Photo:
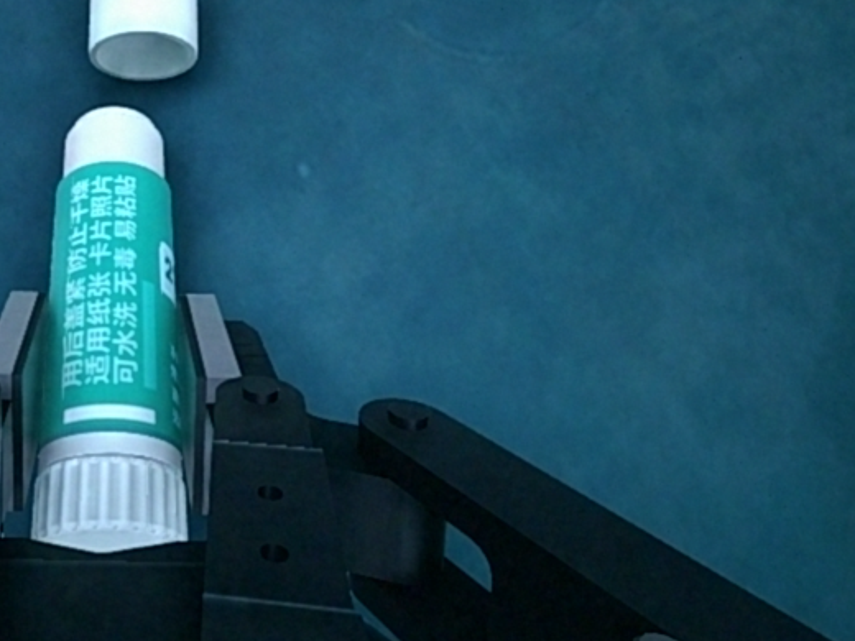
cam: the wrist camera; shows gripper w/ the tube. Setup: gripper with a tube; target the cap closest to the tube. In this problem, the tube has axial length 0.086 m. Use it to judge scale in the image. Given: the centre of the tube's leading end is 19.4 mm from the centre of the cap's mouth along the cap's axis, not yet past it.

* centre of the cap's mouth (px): (143, 57)
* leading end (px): (114, 134)
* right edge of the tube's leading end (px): (155, 135)
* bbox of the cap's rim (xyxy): [96, 34, 189, 77]
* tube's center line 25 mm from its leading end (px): (113, 227)
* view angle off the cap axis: 63°
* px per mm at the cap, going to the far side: 2.0
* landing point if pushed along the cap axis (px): (116, 57)
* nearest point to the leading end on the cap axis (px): (142, 134)
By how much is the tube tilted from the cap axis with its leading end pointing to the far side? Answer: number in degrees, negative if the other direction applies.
19
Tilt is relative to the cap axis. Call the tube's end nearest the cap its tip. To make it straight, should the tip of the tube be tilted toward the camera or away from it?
The tip should be tilted 19° toward the camera.
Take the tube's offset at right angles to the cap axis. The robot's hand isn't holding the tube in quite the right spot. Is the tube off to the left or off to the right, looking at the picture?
It's off to the left.
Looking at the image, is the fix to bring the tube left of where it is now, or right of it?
The fix is to bring it right.
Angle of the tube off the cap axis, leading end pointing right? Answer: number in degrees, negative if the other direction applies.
-1
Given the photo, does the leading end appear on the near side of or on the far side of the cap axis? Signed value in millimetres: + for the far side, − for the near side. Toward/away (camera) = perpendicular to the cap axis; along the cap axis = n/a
0
